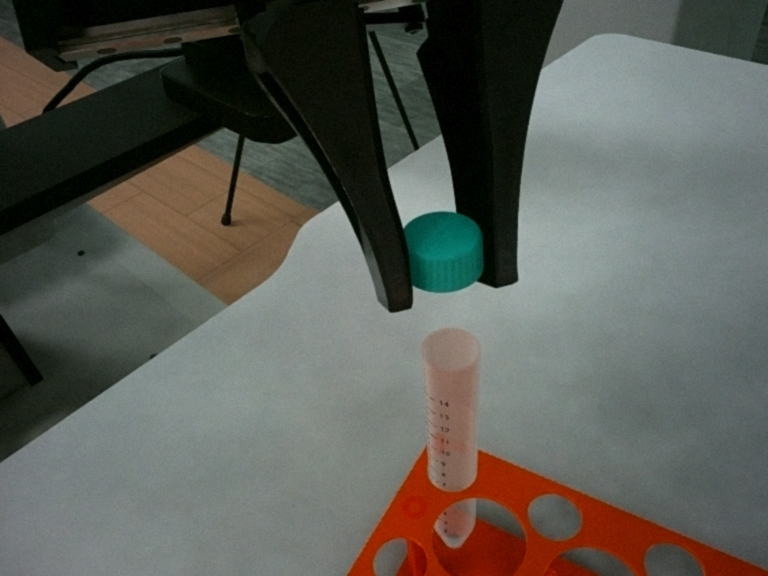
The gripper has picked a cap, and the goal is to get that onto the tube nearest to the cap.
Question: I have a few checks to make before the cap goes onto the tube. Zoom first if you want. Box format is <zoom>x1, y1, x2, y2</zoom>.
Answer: <zoom>310, 210, 540, 440</zoom>
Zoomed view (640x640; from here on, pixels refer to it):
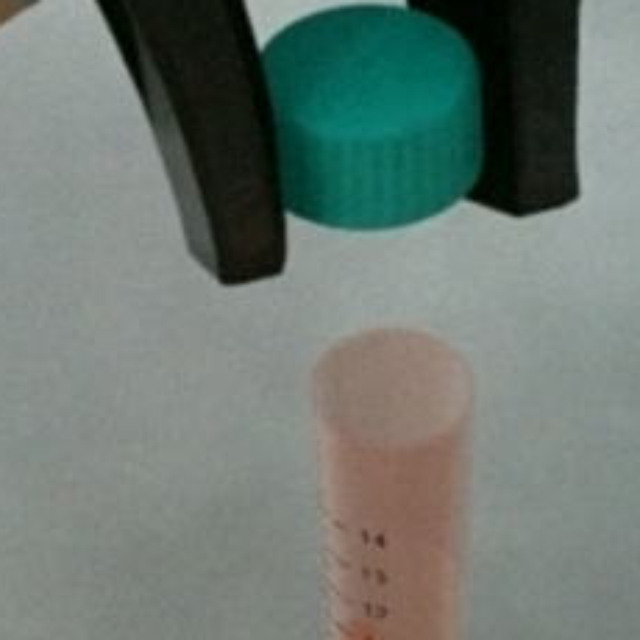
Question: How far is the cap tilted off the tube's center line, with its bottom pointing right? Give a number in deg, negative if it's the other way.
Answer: -0.3
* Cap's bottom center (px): [367, 156]
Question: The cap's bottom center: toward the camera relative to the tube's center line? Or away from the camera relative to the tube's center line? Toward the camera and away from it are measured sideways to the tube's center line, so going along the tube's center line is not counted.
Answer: Away
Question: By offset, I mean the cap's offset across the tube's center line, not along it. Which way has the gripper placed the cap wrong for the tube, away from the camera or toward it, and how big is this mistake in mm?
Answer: Away from the camera, 4 mm.
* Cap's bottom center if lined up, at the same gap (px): [387, 186]
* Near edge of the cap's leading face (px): [368, 232]
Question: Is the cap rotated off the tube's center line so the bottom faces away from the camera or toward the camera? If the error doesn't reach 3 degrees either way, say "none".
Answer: none
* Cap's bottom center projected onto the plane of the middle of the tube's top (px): [373, 357]
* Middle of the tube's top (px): [391, 387]
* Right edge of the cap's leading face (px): [483, 153]
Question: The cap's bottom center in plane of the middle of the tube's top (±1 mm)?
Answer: No
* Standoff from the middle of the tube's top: 27 mm
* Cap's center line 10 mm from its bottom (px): [365, 69]
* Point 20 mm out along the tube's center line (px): [388, 240]
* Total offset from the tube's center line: 5 mm
